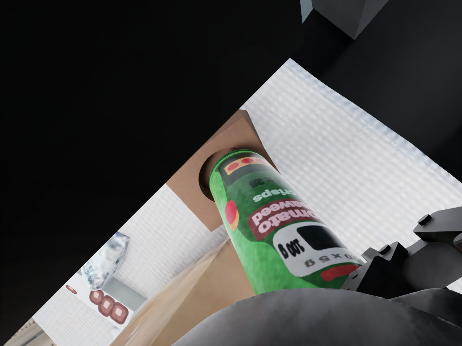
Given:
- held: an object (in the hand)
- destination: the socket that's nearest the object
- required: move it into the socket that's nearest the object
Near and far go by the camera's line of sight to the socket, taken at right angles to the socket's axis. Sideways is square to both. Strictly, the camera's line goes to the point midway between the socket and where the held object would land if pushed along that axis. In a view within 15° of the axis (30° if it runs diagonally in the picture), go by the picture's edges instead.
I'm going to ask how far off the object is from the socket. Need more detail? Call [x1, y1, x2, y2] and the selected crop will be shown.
[130, 120, 340, 330]
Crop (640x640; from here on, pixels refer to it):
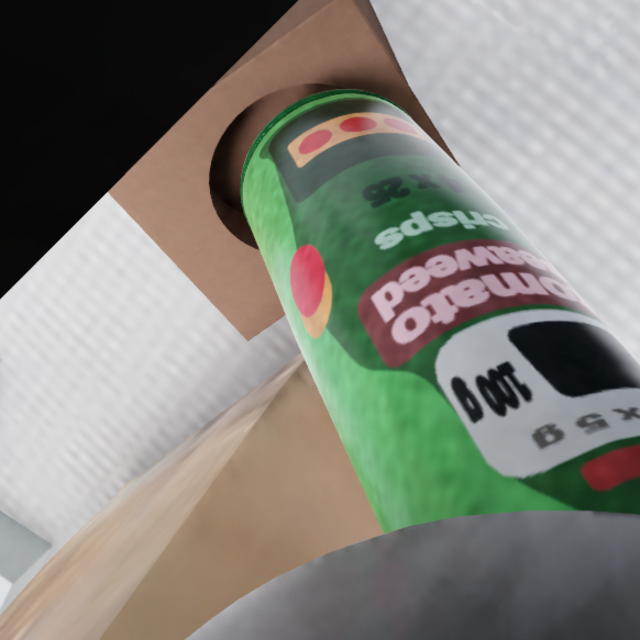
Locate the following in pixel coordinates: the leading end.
(333, 177)
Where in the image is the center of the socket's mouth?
(304, 173)
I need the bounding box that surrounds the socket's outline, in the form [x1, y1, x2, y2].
[209, 83, 394, 254]
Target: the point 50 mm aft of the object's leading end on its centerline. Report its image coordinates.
(379, 248)
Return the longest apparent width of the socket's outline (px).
192 px
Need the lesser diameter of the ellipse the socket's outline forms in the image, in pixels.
164 px
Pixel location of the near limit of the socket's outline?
(258, 97)
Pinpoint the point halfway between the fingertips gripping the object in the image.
(604, 580)
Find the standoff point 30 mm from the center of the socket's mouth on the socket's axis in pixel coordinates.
(325, 211)
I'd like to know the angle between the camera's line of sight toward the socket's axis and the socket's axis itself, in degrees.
29.0°
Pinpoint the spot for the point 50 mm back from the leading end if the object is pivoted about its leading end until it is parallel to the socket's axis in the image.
(378, 248)
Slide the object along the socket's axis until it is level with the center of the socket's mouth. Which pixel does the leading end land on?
(323, 161)
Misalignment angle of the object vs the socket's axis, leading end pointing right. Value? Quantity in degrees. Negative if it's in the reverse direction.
-0.4
